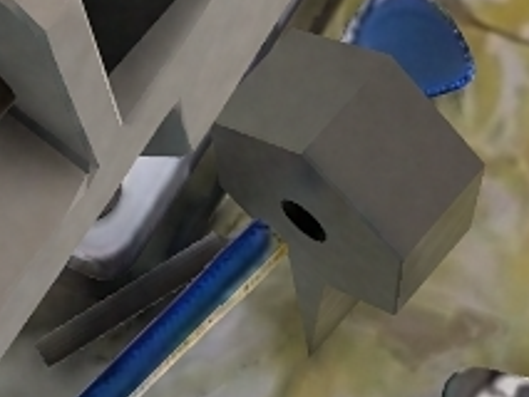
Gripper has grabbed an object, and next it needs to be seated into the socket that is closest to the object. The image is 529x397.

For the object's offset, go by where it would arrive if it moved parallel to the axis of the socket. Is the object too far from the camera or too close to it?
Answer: Too far from the camera, by 2.2 mm.

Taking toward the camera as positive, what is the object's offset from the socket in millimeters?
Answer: -2.2 mm

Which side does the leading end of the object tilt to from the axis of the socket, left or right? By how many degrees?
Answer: right, 3°

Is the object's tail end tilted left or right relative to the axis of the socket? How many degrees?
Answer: left, 3°

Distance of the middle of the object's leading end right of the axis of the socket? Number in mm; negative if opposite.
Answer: -2.4

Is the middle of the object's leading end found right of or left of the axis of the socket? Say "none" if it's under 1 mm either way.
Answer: left

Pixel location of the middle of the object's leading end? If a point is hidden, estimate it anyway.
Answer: (271, 236)

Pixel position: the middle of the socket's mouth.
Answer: (303, 221)

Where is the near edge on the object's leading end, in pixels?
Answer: (276, 230)

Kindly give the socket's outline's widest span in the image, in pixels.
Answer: 59 px

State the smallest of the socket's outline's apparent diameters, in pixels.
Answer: 19 px

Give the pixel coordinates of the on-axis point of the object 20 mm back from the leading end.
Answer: (190, 315)

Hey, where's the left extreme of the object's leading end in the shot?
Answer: (254, 219)

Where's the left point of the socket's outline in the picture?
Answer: (281, 200)

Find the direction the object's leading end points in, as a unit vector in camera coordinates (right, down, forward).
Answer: [0.68, -0.70, 0.20]

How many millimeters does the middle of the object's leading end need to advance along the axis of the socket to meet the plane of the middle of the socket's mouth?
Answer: 5.2 mm

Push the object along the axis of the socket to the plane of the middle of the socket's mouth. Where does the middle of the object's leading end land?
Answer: (290, 214)

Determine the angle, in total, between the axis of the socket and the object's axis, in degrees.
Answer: 3°
